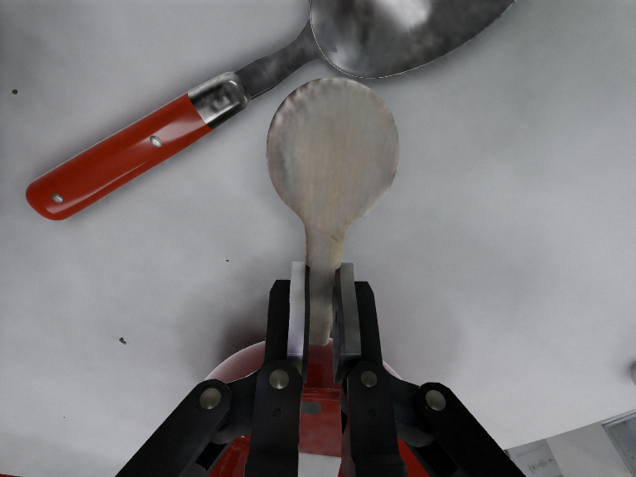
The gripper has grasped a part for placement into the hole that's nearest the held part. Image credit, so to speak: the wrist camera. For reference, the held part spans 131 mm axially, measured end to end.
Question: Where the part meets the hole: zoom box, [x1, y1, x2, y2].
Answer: [230, 250, 450, 470]
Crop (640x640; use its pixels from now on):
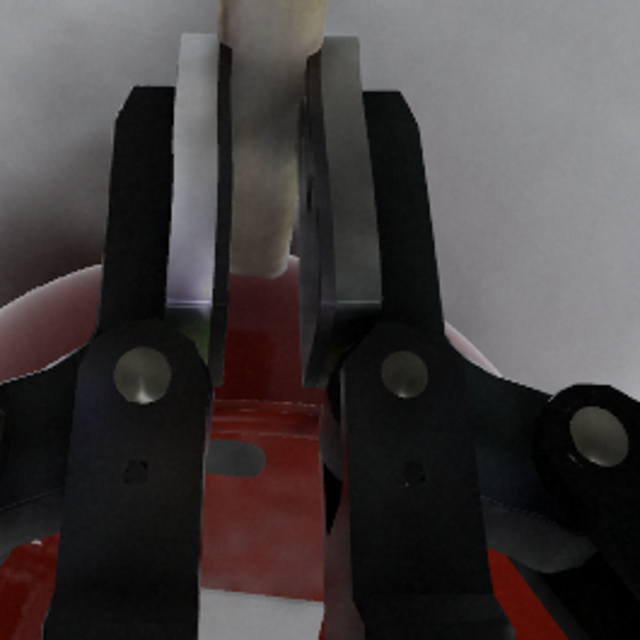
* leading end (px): (245, 263)
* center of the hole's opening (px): (225, 457)
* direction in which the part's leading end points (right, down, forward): [-0.05, 0.64, 0.77]
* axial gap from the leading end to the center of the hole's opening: 44.9 mm
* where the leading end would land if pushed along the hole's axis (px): (230, 410)
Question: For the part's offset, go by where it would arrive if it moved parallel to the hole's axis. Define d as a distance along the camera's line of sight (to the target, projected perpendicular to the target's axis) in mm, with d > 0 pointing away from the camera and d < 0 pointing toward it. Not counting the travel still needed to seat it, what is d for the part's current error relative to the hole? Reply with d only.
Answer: 9.2
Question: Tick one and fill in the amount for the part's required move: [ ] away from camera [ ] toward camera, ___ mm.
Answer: Toward camera, 9.2 mm
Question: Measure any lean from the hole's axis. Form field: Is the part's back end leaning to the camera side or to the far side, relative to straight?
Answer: The back end leans 13° to the camera side.
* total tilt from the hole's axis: 13°
